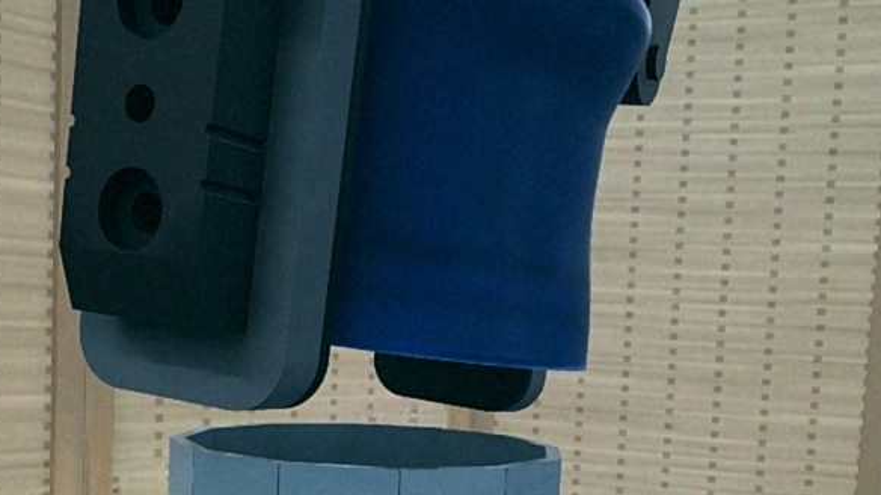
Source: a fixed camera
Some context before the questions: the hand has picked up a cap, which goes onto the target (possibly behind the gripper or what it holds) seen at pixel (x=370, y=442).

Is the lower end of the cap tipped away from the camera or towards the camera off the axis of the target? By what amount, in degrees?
away, 2°

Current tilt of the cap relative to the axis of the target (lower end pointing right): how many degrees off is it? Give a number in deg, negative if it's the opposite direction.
-5

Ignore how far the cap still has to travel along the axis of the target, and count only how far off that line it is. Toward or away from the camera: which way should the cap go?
Toward the camera

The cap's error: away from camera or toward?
Away from the camera.

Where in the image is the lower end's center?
(370, 338)

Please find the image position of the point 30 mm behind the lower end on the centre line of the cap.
(406, 54)

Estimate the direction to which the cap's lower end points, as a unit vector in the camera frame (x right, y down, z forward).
[-0.13, 0.98, 0.12]

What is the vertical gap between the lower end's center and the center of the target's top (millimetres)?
10.7 mm

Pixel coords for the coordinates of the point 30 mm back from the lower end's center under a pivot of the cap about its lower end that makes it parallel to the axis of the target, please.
(382, 53)

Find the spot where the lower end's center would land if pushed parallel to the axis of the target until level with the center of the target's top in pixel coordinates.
(366, 436)
